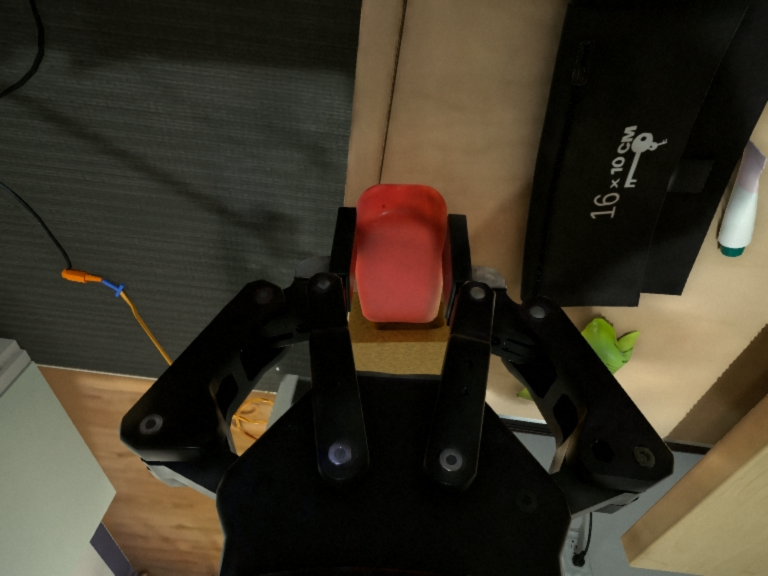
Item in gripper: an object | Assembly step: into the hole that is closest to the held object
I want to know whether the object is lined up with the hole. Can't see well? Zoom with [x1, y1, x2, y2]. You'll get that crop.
[230, 90, 520, 380]
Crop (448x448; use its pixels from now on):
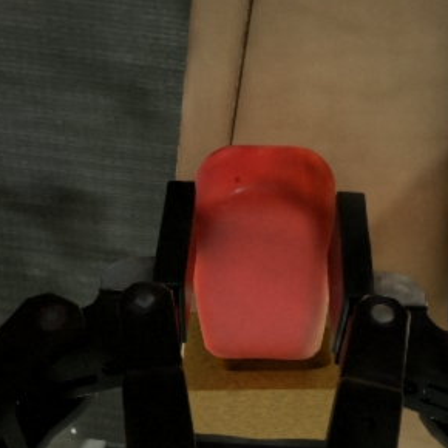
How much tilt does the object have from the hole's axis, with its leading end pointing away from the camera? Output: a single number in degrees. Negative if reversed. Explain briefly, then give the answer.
If it were straight, the object would be seen about 33° from end-on
It's seen about 20° from end-on
Its tail end leans 33 - 20 = 13° closer to the camera, so its leading end points farther from the camera
Answer: +13
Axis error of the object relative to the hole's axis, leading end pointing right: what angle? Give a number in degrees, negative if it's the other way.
-3
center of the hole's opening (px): (273, 346)
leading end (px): (262, 337)
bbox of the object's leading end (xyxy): [209, 315, 316, 359]
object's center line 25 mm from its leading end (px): (262, 312)
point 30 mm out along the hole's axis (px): (268, 303)
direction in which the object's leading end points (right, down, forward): [0.03, 0.39, 0.92]
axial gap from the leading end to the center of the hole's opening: 7.6 mm
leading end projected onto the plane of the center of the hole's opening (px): (264, 347)
